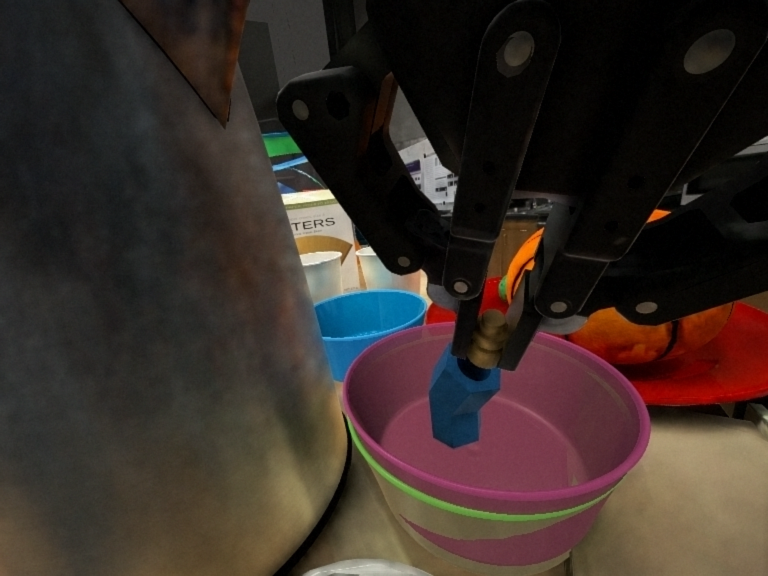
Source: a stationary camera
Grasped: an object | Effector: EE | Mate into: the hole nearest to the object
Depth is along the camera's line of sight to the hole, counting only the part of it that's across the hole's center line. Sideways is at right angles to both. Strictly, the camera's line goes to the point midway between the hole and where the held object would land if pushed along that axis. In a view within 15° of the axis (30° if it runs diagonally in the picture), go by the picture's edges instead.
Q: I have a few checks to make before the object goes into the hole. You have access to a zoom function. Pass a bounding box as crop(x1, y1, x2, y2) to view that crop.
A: crop(430, 290, 540, 400)
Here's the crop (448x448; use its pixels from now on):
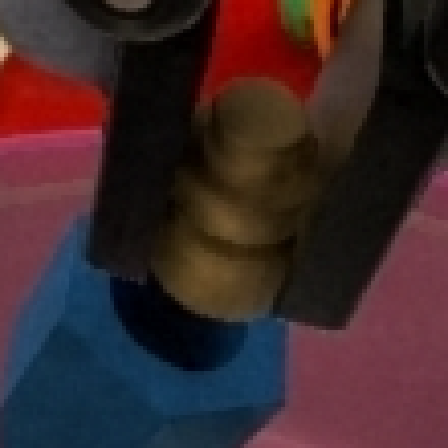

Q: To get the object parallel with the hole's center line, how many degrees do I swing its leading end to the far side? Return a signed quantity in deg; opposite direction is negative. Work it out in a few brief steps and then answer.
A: Leading end at (220, 254)
20 mm back along its center line: (254, 140)
If it were straight, that would be at (310, 140)
The difference has a component of 26.7 px to the near side
At about 7.27 px/mm, that's 26.7 / 7.27 = 3.7 mm
Its tail end leans asin(3.7 / 20) = 11° that way, so its leading end points to the far side
So: -11

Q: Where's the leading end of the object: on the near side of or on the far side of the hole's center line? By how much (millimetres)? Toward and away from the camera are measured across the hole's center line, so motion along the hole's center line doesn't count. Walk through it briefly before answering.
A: Leading end at (220, 254), hole at (178, 302)
Gap along the axis ≈ 14.3 mm
Pushed straight in, it lands at (167, 321)
Its miss has a component of 21.5 px to the near side
Scale that way ≈ 6.81 px/mm
Offset = 21.5 / 6.81 = 3.2 mm
So: 3.2 mm to the near side

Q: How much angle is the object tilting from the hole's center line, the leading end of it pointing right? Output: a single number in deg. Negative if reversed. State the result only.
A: 11
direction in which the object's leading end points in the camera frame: [0.09, 0.69, 0.72]
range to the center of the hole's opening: 14.8 cm
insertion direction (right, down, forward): [-0.18, 0.69, 0.71]
